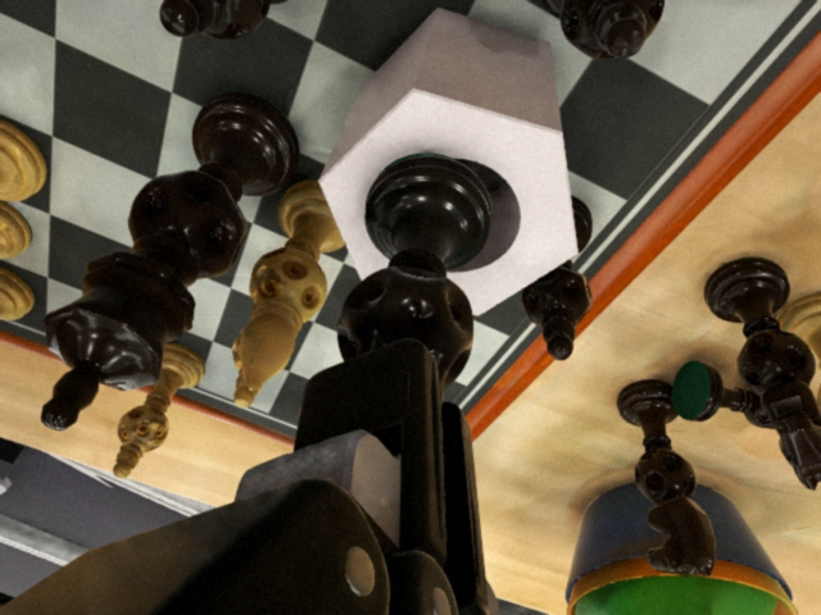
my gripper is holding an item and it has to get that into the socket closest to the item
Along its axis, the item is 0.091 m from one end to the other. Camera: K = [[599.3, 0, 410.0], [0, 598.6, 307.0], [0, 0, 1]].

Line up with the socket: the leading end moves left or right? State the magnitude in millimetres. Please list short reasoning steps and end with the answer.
Leading end at (428, 208), socket at (450, 219)
Gap along the axis ≈ 1.5 mm
Pushed straight in, it lands at (429, 205)
Its miss has a component of 23.2 px left
Scale that way ≈ 3.88 px/mm
Offset = 23.2 / 3.88 = 6.0 mm
Final answer: 6.0 mm right

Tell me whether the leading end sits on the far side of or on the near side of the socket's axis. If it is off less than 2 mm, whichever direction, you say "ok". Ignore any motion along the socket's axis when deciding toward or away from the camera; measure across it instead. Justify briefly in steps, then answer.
Leading end at (428, 208), socket at (450, 219)
Gap along the axis ≈ 1.5 mm
Pushed straight in, it lands at (429, 205)
Its miss has a component of 10.9 px to the near side
Scale that way ≈ 3.27 px/mm
Offset = 10.9 / 3.27 = 3.3 mm
Final answer: near side

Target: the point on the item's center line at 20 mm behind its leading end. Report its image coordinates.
(420, 255)

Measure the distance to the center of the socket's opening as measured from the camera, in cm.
15.8 cm

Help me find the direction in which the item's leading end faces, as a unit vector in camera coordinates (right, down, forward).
[0.12, -0.67, 0.74]

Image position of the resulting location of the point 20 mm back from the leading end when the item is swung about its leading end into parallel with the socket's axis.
(419, 256)

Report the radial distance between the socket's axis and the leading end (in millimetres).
6.8
